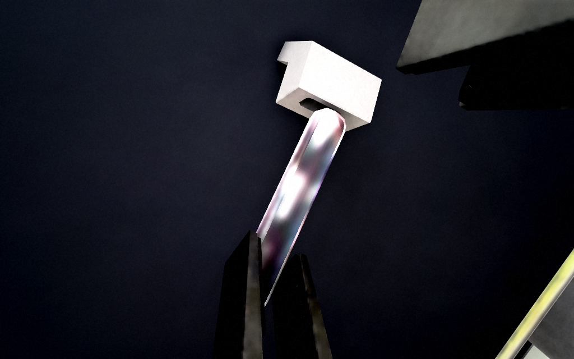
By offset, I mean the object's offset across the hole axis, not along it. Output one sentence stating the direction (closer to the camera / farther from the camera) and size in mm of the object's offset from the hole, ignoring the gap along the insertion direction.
The object is 7 mm closer to the camera.

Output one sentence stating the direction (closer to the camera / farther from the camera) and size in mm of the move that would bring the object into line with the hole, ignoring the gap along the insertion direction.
Move it 7 mm farther from the camera.

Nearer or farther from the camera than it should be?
nearer

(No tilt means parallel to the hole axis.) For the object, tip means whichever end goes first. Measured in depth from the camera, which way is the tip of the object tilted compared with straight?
Toward the camera

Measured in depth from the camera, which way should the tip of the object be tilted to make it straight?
Away from the camera

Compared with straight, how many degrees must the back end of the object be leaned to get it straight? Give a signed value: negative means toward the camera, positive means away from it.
-4°

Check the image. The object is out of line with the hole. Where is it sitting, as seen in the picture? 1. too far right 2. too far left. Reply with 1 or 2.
1

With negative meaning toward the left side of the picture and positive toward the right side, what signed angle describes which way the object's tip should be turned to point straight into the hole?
-9°
